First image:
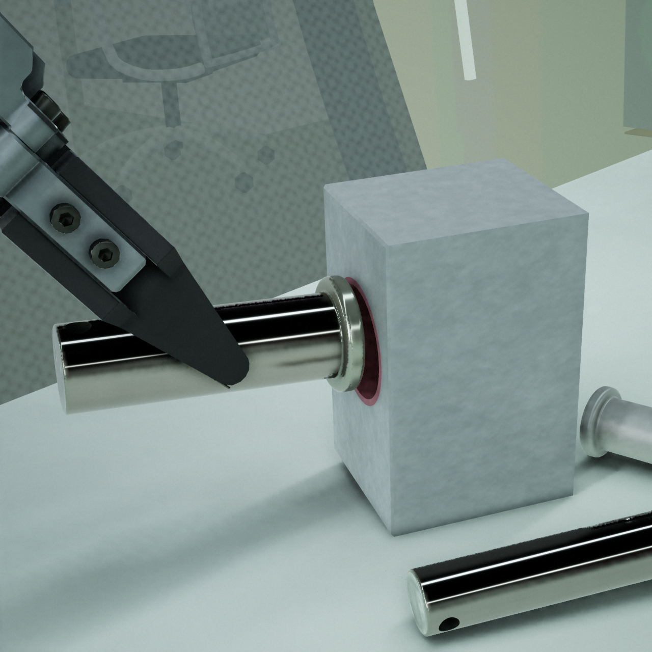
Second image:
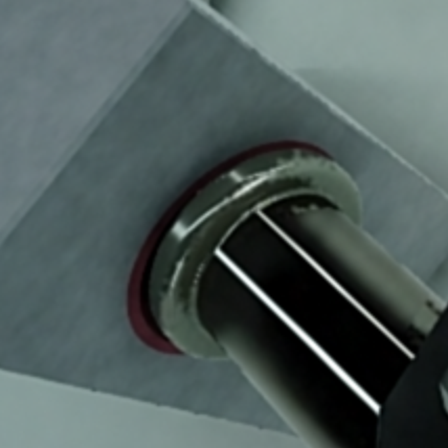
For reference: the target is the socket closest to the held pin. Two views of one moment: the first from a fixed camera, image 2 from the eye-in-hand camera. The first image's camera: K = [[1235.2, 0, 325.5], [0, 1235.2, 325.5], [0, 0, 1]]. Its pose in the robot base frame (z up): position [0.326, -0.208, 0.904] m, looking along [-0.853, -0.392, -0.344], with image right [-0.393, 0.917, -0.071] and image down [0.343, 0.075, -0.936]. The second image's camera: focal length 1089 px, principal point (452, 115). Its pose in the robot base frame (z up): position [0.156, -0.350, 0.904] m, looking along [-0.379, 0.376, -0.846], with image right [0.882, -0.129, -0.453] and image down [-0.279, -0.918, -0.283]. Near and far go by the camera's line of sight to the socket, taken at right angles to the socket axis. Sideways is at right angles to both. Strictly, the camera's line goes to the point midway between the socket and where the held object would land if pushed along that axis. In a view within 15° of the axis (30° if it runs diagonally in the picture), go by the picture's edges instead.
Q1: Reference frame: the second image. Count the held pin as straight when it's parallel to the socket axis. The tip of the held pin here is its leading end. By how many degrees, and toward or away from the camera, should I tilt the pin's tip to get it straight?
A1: 3 degrees, toward the camera.
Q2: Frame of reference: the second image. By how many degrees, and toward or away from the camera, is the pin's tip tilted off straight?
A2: 3 degrees, away from the camera.
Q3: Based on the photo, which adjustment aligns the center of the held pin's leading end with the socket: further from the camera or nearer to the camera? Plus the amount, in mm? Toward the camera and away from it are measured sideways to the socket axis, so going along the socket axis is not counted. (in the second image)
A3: Further, 4 mm
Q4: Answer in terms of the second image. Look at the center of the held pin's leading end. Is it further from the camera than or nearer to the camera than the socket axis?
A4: Nearer
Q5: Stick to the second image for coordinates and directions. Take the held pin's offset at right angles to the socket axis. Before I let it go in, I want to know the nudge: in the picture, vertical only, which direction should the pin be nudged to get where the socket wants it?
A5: Down
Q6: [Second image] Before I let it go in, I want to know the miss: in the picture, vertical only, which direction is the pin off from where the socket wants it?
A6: Up
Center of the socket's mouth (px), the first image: (358, 341)
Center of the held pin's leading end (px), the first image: (346, 332)
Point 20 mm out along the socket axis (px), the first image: (275, 356)
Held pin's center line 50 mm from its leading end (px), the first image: (128, 360)
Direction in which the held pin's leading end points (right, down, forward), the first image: [0.95, -0.12, 0.29]
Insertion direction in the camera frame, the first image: [0.95, -0.17, 0.27]
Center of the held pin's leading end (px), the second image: (251, 245)
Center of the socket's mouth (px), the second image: (242, 250)
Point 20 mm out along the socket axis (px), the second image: (349, 356)
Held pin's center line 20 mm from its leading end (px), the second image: (358, 353)
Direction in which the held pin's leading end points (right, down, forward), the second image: [-0.66, -0.49, 0.58]
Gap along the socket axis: 3 mm
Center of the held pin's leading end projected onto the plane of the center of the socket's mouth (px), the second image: (234, 229)
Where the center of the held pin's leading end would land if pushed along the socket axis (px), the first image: (360, 330)
